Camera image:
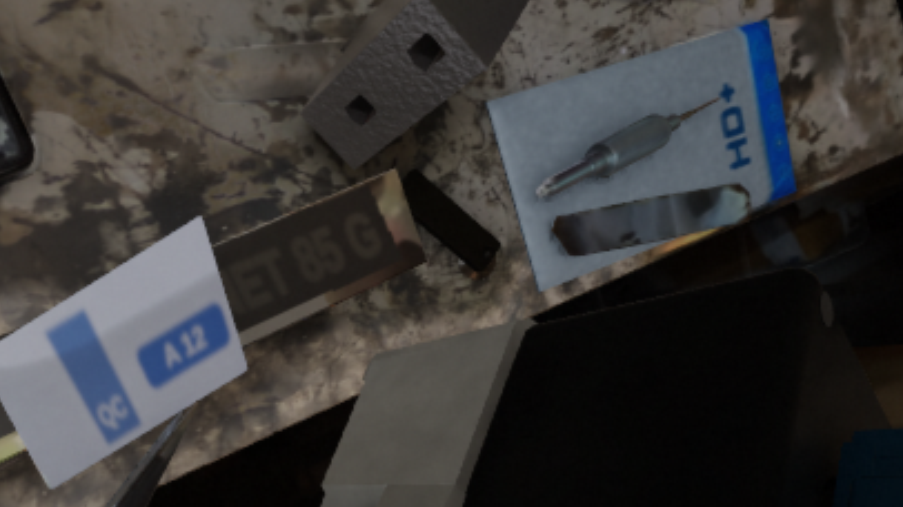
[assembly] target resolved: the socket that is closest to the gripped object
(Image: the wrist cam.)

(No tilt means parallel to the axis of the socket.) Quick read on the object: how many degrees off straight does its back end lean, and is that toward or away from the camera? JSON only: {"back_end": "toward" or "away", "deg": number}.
{"back_end": "away", "deg": 4}
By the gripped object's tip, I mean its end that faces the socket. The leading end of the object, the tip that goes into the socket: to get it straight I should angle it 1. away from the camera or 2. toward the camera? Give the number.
1
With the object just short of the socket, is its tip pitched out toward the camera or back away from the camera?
Out toward the camera
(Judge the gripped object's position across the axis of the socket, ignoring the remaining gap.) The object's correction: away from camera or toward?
Toward the camera.
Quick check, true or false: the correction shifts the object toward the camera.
True
